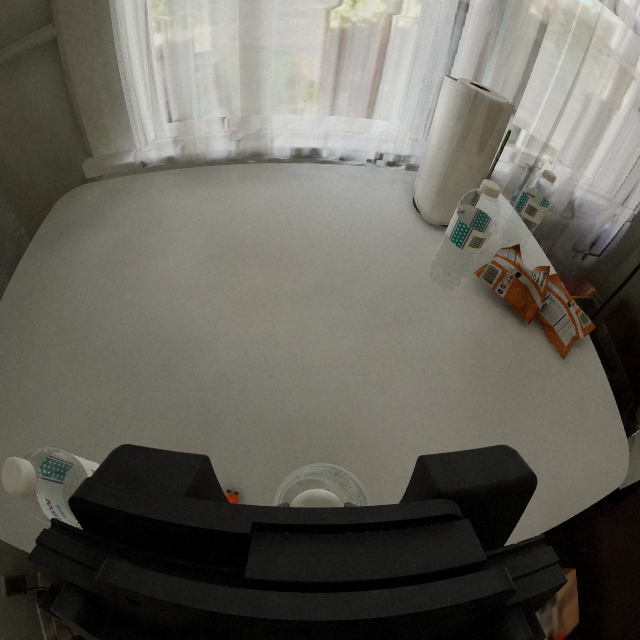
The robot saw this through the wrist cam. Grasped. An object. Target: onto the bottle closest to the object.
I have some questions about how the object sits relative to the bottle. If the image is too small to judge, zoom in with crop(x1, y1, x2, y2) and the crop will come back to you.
crop(240, 450, 370, 580)
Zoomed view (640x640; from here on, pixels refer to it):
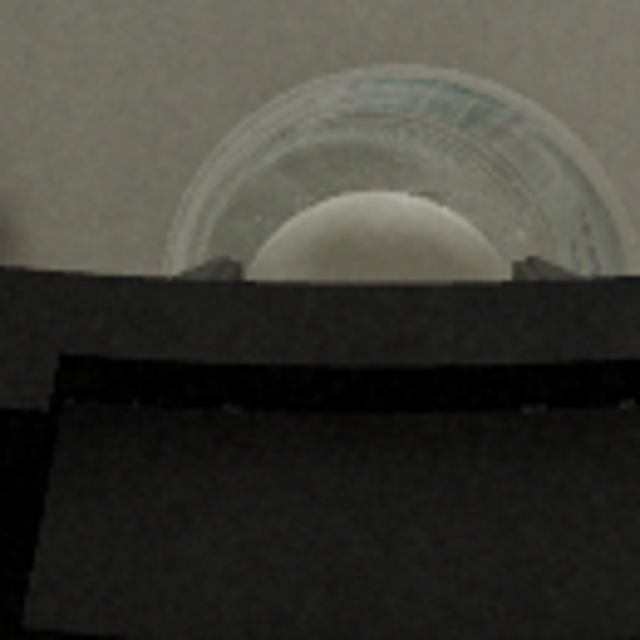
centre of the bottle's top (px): (441, 294)
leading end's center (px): (378, 321)
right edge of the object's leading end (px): (517, 320)
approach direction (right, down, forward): [-0.08, 0.55, 0.83]
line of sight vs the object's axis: 7°

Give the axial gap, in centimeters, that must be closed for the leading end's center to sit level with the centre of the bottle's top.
Can't tell exactly when looking along the axis: about 0.00 to 1.70 cm. A look from the side would settle it.
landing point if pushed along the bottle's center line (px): (375, 320)

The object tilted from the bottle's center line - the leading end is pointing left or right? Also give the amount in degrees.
Hard to tell from this view: probably between 23° left and 15° right. A closer look or another angle would help.

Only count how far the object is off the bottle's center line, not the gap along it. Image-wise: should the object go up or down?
Up

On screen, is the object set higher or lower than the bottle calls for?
lower

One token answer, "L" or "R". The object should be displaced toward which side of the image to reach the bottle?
R

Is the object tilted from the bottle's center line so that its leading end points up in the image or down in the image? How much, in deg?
Can't tell exactly from this view: somewhere between 16° up and 21° down. I'd look again from closer, or from another side.
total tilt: 7°
